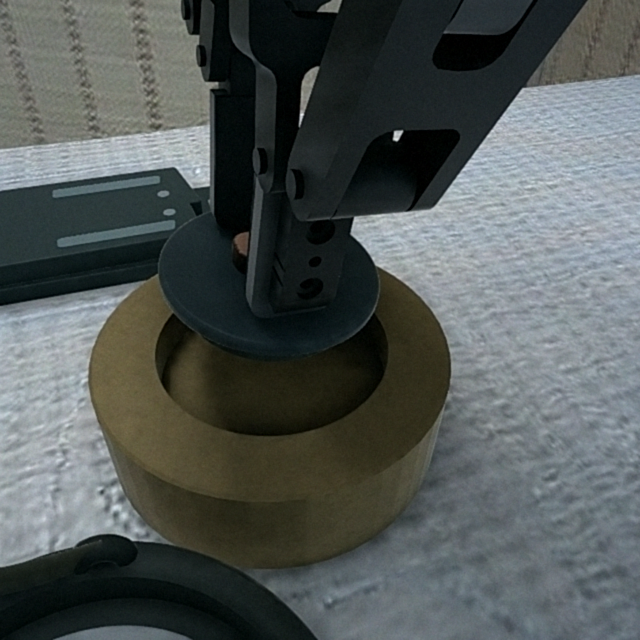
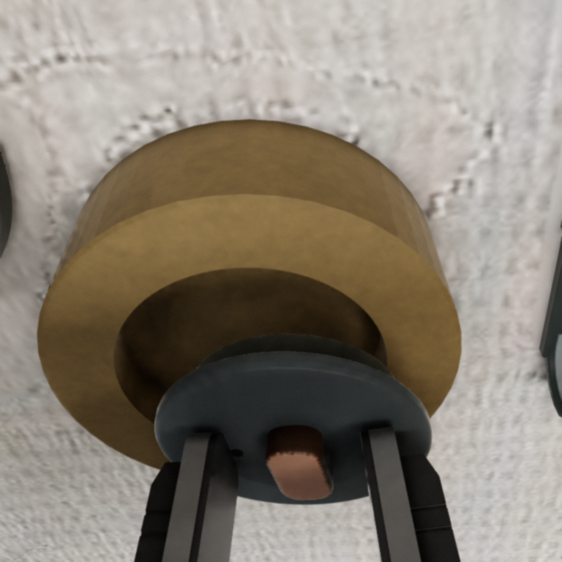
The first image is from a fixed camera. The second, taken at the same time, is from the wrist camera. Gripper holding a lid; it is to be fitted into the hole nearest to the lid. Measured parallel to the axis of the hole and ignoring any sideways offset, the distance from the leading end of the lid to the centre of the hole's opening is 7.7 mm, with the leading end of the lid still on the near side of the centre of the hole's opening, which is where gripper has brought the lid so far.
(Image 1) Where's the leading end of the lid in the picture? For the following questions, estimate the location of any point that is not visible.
[268, 299]
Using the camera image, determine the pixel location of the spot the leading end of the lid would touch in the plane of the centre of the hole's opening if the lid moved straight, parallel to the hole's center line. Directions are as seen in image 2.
[293, 373]
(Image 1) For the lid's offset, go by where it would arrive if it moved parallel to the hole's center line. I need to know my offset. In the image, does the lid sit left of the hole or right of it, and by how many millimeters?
Left of it, 1.0 mm
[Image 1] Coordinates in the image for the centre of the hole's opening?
[273, 342]
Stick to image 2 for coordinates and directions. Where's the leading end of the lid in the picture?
[293, 398]
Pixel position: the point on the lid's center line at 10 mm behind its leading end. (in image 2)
[292, 436]
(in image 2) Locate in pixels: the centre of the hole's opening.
[251, 372]
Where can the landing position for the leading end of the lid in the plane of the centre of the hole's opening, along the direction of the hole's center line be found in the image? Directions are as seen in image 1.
[268, 319]
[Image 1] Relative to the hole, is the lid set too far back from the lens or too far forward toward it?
Too far back from the lens, 10.2 mm.
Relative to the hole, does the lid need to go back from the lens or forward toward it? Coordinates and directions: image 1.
Forward toward the lens, 10.2 mm.
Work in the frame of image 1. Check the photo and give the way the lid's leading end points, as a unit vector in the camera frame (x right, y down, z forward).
[-0.15, 0.71, 0.69]
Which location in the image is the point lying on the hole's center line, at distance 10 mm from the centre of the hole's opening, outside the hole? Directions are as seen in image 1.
[272, 316]
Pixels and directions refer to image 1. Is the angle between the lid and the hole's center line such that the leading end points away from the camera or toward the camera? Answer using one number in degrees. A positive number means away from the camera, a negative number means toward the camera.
3
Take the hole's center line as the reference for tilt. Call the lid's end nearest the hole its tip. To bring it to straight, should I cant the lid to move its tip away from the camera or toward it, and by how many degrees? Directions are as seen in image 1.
Tip toward the camera, 3°
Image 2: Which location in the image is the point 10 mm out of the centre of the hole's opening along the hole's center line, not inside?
[250, 405]
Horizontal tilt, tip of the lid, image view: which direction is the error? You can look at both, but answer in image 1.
Left
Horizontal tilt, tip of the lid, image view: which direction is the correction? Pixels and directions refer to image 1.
Right
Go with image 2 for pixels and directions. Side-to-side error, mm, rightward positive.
10.2 mm
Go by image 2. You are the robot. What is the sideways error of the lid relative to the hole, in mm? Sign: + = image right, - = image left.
+10.2 mm
